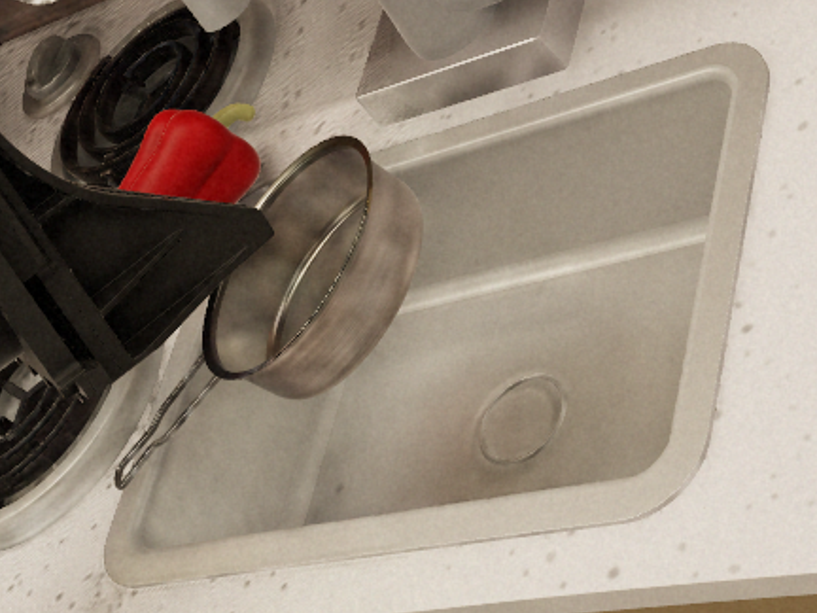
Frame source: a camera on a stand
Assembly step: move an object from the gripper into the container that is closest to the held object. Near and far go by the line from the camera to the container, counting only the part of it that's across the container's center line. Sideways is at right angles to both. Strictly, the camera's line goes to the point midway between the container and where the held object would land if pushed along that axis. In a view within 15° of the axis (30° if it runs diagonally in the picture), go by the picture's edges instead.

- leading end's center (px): (348, 293)
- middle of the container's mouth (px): (414, 319)
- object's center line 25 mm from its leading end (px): (293, 261)
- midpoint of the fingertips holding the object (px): (261, 218)
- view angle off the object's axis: 65°
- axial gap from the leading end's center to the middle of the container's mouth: 16.6 mm
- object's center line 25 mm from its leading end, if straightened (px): (304, 254)
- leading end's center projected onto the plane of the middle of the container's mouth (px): (377, 318)
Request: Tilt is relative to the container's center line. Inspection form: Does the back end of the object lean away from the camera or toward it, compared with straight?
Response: The back end leans 8° away from the camera.
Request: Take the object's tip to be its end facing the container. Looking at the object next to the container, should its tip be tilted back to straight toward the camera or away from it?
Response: Its tip should be tilted back away from the camera.
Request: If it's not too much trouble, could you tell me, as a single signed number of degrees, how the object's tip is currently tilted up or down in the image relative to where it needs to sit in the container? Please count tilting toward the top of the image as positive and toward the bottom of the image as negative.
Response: +10°
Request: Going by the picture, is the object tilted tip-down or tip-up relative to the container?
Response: tip-up
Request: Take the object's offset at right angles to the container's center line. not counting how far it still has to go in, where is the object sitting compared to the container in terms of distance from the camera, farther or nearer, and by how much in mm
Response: farther, 17.4 mm
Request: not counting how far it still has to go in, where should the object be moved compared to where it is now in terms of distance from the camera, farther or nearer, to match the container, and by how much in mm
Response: nearer, 17.4 mm
